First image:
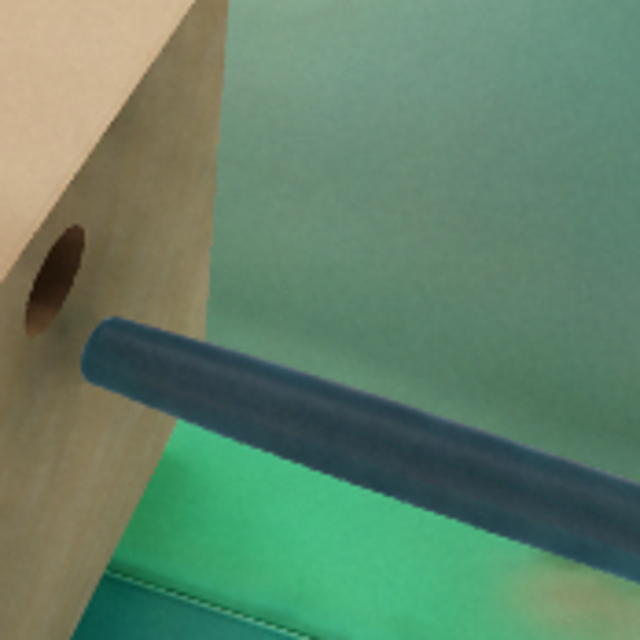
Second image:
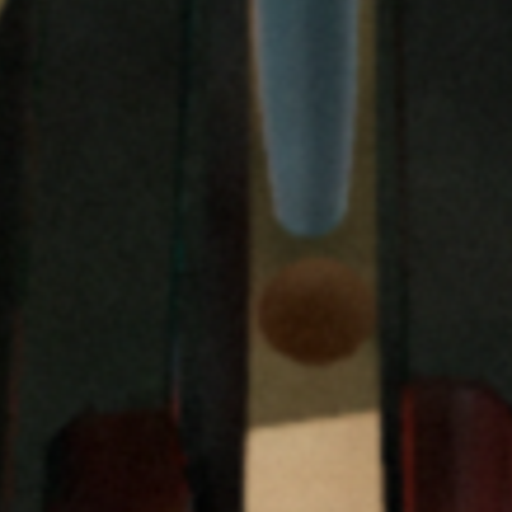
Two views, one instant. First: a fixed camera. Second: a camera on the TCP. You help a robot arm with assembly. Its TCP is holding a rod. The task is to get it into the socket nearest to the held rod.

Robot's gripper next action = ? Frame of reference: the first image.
Move the rod 3.5 mm up in the image and 5.4 mm toward the camera. Then slide it straight in.
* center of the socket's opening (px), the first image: x=55, y=280
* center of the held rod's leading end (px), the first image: x=89, y=344
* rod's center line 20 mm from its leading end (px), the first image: x=340, y=430
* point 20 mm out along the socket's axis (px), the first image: x=317, y=371
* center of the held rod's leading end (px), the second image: x=310, y=212
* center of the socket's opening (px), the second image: x=316, y=311
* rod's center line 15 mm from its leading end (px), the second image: x=307, y=108
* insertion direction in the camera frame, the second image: [-0.03, 0.62, 0.78]
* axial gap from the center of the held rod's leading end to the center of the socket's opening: 2.7 mm
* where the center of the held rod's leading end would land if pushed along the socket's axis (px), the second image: x=309, y=229
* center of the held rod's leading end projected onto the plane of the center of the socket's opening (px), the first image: x=56, y=333
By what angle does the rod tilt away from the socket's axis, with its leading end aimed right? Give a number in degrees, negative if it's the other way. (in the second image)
2
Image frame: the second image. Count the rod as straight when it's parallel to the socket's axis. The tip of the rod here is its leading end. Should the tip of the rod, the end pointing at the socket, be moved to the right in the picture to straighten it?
No
